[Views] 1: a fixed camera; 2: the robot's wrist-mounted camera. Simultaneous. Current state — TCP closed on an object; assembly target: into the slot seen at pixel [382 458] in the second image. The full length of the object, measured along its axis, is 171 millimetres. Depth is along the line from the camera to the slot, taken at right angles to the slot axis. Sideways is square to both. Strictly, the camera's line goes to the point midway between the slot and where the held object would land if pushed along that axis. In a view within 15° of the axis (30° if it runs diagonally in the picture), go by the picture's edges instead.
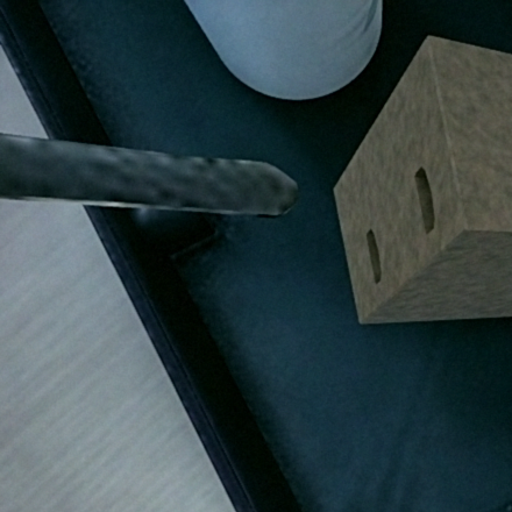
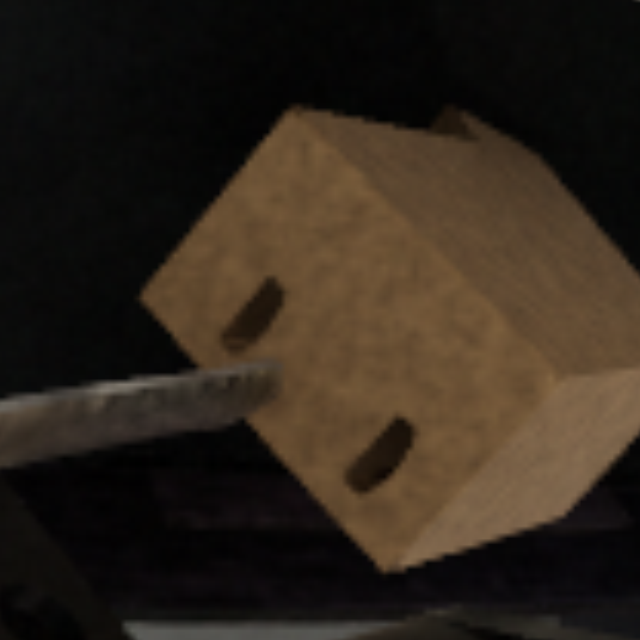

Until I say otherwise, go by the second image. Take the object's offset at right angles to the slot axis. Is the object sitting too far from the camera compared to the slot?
Yes

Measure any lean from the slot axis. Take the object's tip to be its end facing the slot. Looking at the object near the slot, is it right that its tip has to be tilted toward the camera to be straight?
Yes

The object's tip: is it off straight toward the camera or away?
Away, by 2°.

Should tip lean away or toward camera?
toward

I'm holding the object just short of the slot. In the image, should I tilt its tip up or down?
Down

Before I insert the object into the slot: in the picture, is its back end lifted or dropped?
Dropped

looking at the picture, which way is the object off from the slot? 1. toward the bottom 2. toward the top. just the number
2

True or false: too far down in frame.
False

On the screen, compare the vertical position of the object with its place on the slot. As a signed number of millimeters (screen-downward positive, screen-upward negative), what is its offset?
-9.9 mm
